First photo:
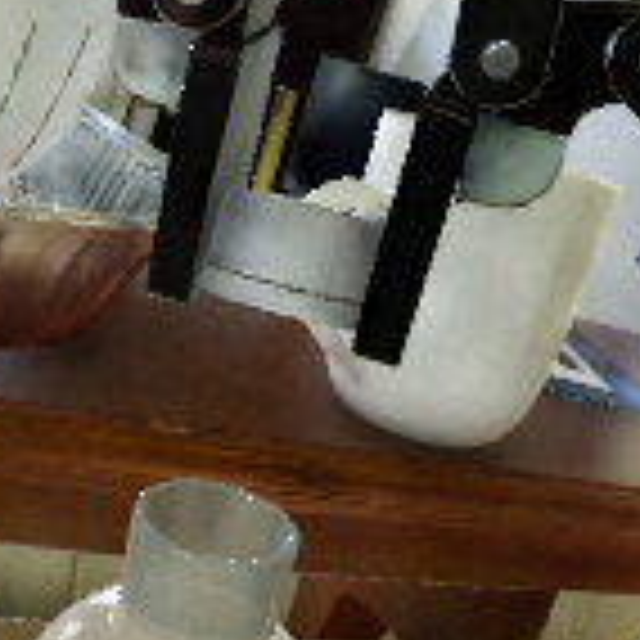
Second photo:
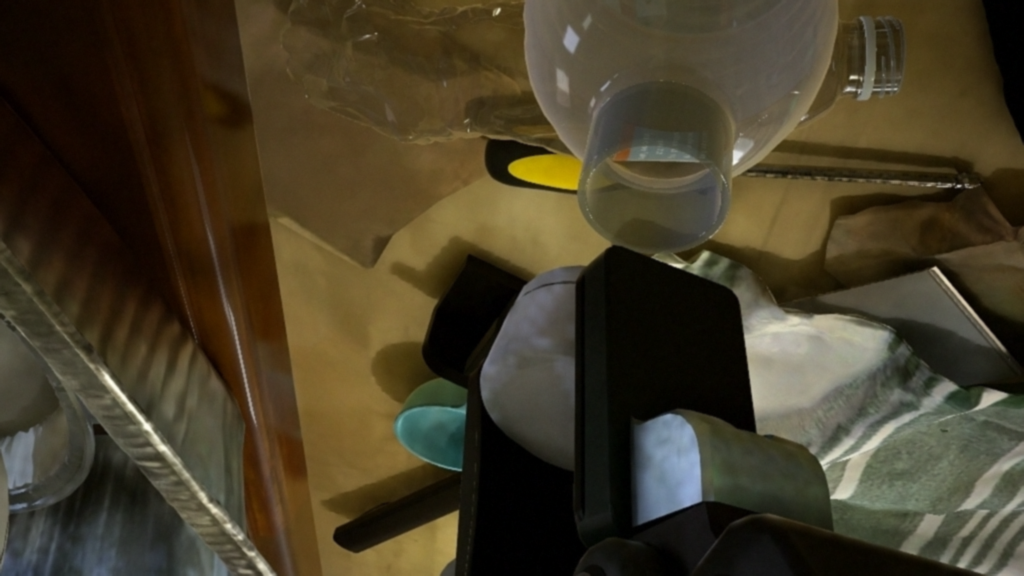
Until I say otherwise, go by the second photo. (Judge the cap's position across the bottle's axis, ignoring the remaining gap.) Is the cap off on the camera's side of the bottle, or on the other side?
the camera's side
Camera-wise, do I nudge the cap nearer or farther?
farther
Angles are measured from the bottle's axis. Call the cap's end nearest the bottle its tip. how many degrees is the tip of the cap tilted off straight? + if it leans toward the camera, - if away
-3°
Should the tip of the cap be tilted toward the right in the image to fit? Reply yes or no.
no
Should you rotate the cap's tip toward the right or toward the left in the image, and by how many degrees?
Toward the left, 9°
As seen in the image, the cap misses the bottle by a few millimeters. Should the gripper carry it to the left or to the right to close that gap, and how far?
To the right, 4.5 mm
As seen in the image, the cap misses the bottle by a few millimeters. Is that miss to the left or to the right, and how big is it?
To the left, 4.5 mm
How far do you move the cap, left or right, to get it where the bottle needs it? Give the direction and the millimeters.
4.5 mm right
